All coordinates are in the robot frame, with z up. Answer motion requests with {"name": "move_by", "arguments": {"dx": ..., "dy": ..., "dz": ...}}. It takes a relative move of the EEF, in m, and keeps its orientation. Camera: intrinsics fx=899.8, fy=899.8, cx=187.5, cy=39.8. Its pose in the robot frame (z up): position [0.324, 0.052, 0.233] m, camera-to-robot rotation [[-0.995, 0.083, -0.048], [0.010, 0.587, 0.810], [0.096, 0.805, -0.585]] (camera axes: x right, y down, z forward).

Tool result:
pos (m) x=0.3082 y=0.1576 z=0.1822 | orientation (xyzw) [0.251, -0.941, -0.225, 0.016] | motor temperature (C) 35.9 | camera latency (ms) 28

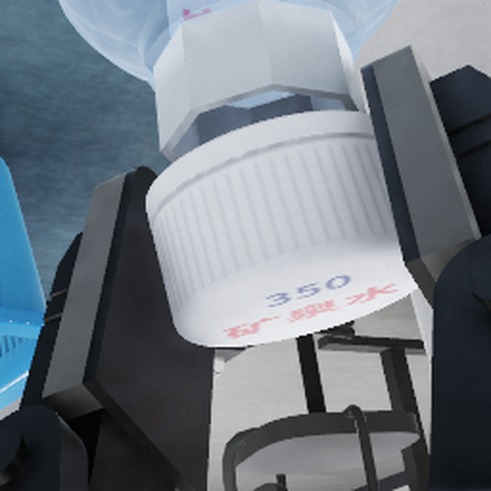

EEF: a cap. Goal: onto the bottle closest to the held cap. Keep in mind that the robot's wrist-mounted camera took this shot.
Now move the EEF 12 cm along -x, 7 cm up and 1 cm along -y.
{"name": "move_by", "arguments": {"dx": -0.1200, "dy": -0.0100, "dz": 0.0700}}
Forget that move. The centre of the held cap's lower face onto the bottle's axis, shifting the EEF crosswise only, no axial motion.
{"name": "move_by", "arguments": {"dx": -0.0001, "dy": 0.0002, "dz": 0.0000}}
